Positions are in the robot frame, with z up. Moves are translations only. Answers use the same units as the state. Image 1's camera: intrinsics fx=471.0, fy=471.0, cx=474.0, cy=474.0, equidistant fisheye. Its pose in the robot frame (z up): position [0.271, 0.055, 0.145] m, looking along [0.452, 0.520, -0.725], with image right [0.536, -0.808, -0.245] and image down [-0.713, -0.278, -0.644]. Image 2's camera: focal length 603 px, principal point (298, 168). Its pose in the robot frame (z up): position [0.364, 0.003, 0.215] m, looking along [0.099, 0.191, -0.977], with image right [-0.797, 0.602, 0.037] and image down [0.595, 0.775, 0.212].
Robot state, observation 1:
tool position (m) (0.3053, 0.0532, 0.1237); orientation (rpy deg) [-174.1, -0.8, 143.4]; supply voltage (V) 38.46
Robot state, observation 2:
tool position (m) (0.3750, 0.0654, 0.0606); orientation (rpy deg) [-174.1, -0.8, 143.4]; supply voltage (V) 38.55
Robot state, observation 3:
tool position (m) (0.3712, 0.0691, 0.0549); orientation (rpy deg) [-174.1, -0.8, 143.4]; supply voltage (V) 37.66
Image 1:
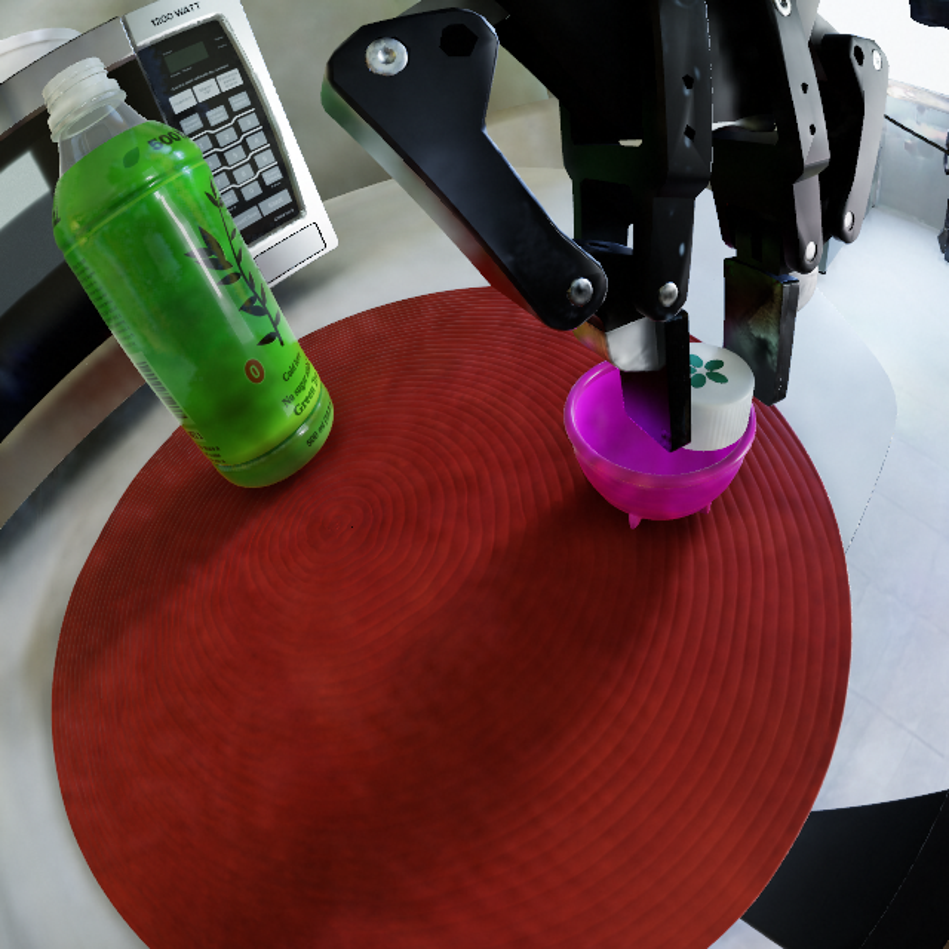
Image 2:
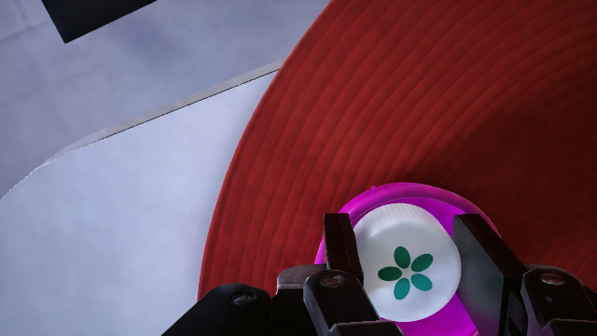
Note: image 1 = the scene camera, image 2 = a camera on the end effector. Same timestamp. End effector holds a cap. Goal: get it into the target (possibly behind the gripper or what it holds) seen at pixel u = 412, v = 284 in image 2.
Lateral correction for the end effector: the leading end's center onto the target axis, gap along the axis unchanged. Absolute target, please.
(0.3736, 0.0814, 0.0549)

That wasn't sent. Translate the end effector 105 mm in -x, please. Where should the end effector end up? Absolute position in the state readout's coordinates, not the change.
(0.2662, 0.0691, 0.0549)

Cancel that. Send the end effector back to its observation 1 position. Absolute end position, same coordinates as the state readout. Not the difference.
(0.3053, 0.0532, 0.1237)
